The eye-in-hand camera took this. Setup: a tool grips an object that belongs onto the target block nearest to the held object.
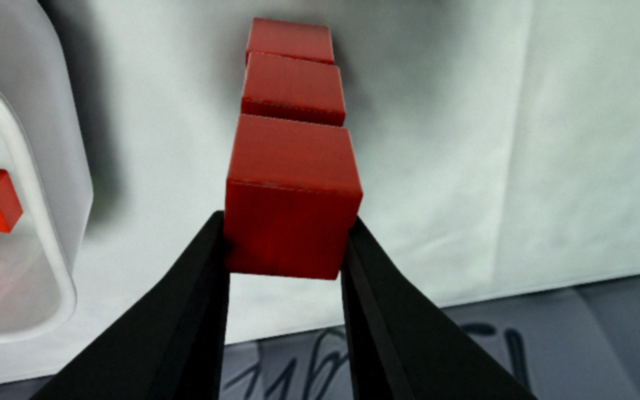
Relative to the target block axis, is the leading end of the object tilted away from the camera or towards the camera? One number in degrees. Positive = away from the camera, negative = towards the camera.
5
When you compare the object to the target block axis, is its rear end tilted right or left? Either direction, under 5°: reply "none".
none
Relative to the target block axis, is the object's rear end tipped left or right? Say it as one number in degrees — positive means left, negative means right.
-1
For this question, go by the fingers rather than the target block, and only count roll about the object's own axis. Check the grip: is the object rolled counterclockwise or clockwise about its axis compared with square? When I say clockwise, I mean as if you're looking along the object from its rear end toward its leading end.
Clockwise
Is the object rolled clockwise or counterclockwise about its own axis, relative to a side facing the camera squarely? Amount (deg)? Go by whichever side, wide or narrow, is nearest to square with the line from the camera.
8° clockwise
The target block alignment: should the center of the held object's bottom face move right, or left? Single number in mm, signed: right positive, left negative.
-0.2
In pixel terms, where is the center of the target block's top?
(287, 147)
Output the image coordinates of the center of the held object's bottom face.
(287, 165)
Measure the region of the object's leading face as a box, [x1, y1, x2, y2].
[232, 111, 349, 209]
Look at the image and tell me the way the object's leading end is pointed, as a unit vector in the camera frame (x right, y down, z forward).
[-0.06, -0.63, 0.77]
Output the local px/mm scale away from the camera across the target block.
2.5
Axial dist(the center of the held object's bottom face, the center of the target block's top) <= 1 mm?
No
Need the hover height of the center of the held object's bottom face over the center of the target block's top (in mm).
9.0
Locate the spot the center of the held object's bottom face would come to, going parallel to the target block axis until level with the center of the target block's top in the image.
(288, 147)
